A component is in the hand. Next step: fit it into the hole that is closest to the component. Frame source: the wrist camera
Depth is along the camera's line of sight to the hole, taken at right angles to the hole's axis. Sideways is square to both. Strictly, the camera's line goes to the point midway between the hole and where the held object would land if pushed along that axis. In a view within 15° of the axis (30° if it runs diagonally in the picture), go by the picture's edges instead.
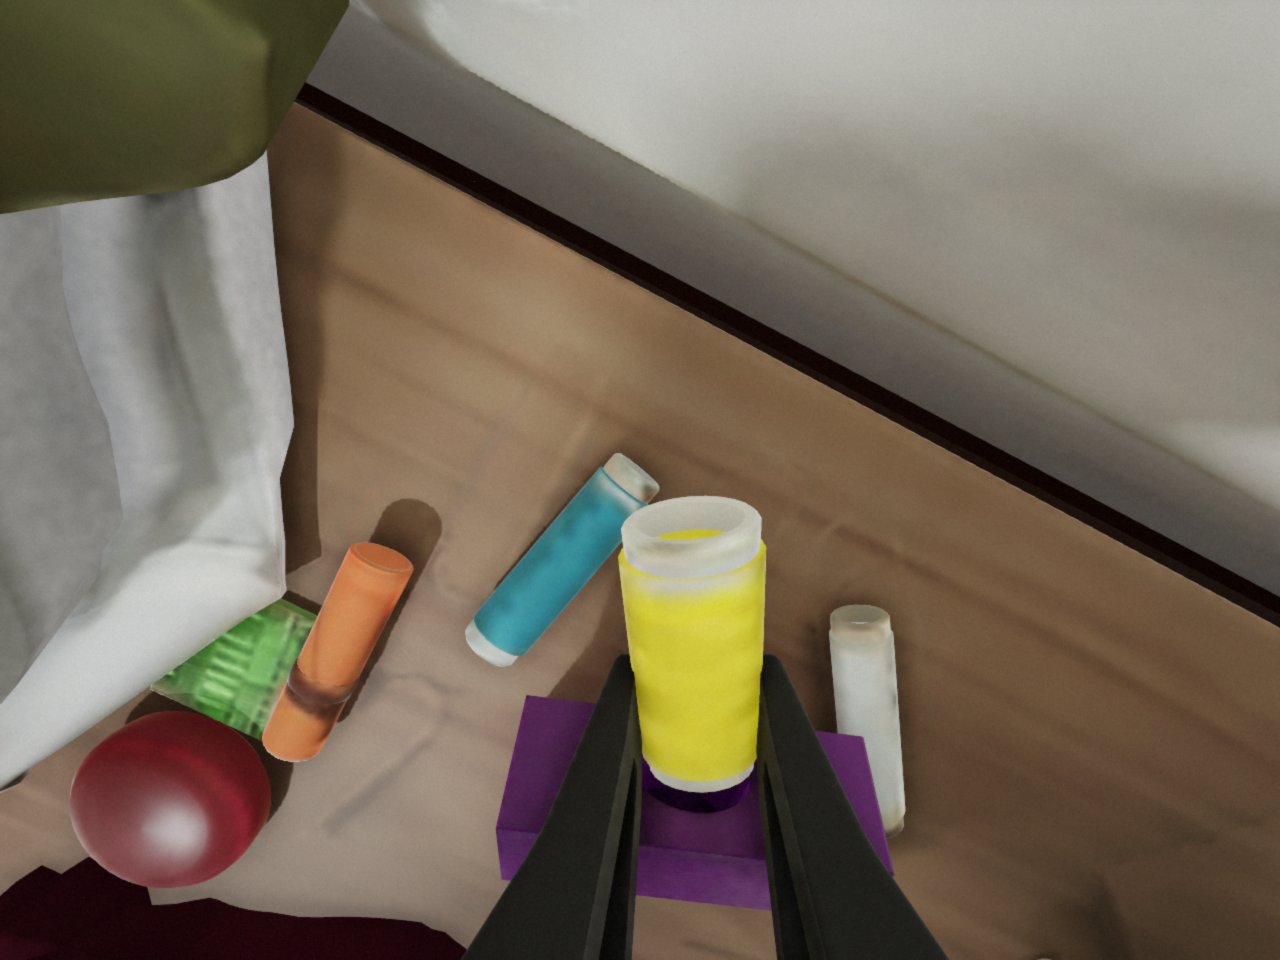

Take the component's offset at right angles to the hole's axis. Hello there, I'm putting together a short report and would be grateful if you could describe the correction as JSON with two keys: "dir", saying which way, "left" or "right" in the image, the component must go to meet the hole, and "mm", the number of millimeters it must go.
{"dir": "left", "mm": 1}
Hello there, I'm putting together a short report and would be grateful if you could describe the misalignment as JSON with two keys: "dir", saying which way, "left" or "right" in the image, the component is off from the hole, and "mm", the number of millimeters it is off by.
{"dir": "right", "mm": 1}
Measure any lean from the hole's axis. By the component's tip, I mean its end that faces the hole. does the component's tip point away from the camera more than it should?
no
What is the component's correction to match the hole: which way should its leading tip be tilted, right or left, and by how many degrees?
Left, 14.8 degrees
